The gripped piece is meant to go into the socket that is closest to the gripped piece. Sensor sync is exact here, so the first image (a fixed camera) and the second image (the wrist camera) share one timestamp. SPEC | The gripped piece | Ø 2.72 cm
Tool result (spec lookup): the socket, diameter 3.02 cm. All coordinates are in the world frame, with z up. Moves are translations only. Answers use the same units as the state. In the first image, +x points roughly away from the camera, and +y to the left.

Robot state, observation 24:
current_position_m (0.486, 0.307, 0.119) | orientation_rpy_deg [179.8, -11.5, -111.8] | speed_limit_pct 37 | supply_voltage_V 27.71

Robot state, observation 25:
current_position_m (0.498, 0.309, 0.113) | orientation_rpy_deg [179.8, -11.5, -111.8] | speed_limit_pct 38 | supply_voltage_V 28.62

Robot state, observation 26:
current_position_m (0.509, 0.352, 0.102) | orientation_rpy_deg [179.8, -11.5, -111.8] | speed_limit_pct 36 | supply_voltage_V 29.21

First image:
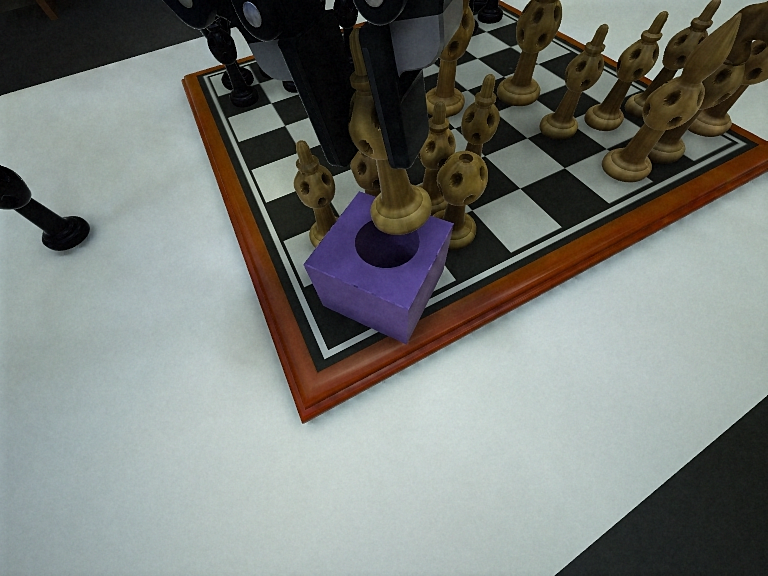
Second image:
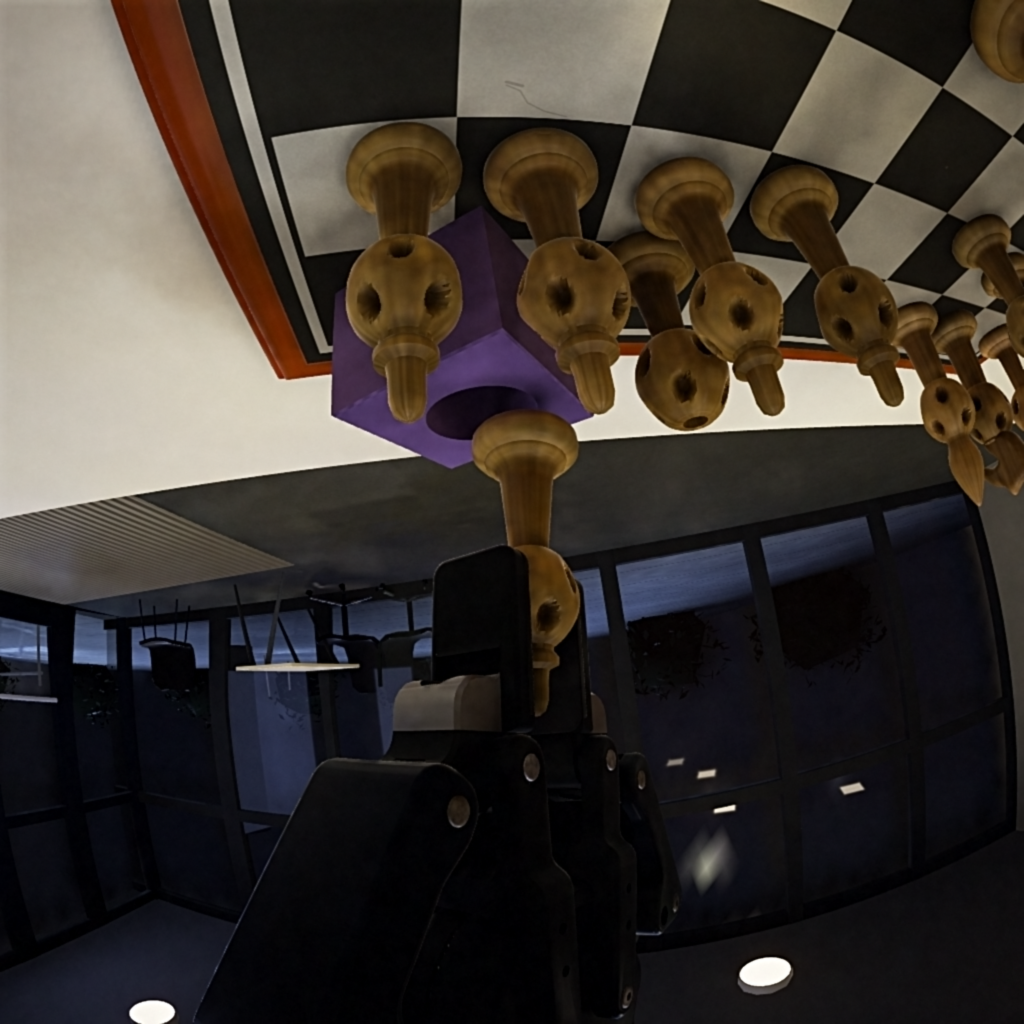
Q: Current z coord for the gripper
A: 0.102
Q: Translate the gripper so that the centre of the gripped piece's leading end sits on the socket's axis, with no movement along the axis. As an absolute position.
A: (0.501, 0.359, 0.102)
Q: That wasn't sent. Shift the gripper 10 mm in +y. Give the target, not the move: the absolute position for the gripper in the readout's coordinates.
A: (0.509, 0.362, 0.102)
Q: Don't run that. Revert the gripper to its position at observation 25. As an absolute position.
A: (0.498, 0.309, 0.113)
